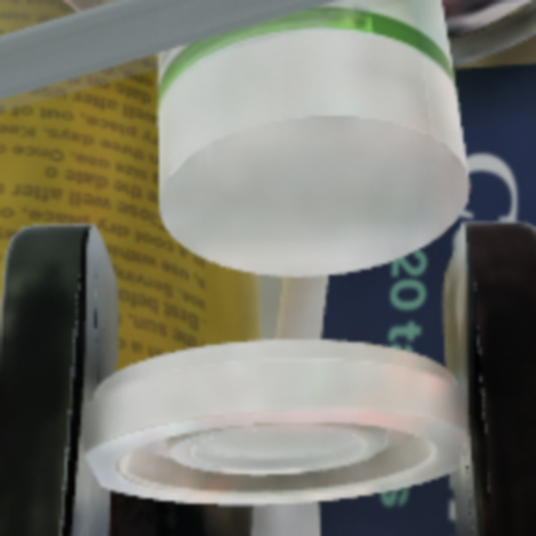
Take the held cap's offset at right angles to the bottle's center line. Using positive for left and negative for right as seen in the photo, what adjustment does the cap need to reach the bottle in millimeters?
-5 mm
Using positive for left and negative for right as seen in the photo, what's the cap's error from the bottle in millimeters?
+5 mm
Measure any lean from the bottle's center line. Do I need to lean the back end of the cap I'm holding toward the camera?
Yes.
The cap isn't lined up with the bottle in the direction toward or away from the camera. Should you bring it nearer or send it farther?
Nearer
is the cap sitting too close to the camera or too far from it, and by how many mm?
too far from the camera, 2 mm
